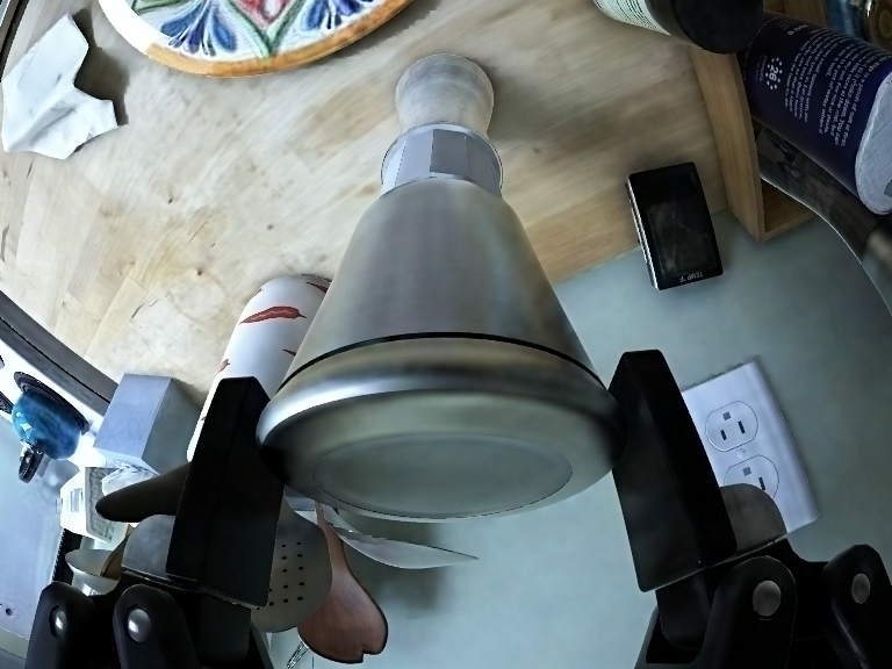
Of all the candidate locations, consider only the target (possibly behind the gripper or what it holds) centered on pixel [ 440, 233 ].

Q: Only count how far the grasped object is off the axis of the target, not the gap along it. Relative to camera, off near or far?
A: Near

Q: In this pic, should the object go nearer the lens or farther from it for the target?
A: Farther
